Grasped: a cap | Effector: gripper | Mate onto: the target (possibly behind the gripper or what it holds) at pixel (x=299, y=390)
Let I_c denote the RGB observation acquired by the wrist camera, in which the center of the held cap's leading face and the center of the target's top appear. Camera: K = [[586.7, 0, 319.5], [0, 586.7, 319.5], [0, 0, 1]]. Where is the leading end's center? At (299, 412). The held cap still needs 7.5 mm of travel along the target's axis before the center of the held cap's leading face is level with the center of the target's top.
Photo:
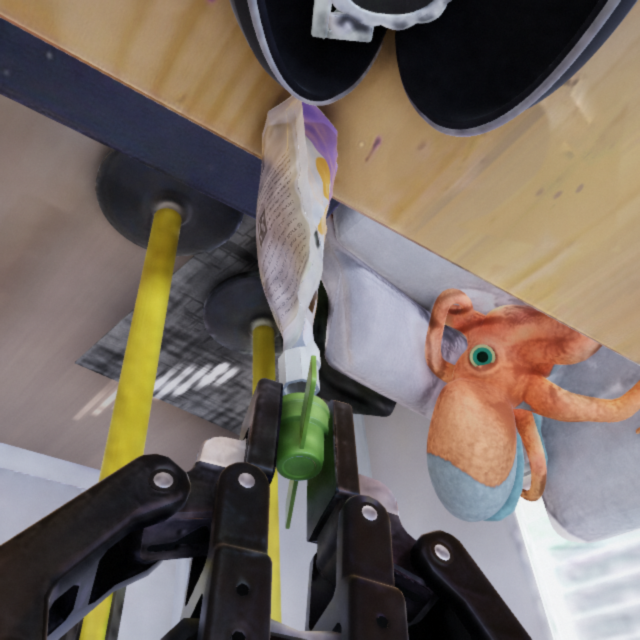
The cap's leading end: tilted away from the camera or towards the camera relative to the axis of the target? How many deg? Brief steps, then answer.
Leading end at (299, 412)
20 mm back along its center line: (299, 468)
If it were straight, that would be at (302, 474)
The difference has a component of 5.7 px towards the camera
At about 1.63 px/mm, that's 5.7 / 1.63 = 3.5 mm
Its rear end leans asin(3.5 / 20) = 10° that way, so its leading end points away from the camera
Answer: 10° away
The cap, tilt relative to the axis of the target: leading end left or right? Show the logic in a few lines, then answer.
Leading end at (299, 412)
20 mm back along its center line: (299, 468)
If it were straight, that would be at (302, 474)
The difference has a component of 2.7 px left
At about 3.63 px/mm, that's 2.7 / 3.63 = 0.7 mm
Its rear end leans asin(0.7 / 20) = 2° that way, so its leading end points right
Answer: Right
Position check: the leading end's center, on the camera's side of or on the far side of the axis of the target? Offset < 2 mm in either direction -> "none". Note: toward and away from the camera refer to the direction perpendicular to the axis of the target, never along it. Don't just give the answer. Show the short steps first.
Leading end at (299, 412), target at (299, 390)
Gap along the axis ≈ 7.5 mm
Pushed straight on, it lands at (297, 391)
Its miss has a component of 0.8 px away from the camera
Scale that way ≈ 1.8 px/mm
Offset = 0.8 / 1.8 = 0.4 mm
Answer: none
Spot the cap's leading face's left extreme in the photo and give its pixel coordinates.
(268, 413)
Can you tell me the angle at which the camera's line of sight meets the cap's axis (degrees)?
49
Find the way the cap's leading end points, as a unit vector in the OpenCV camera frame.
[-0.04, -0.64, 0.77]
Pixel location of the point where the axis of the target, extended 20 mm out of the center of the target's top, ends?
(303, 449)
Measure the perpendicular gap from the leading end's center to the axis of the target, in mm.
0.8
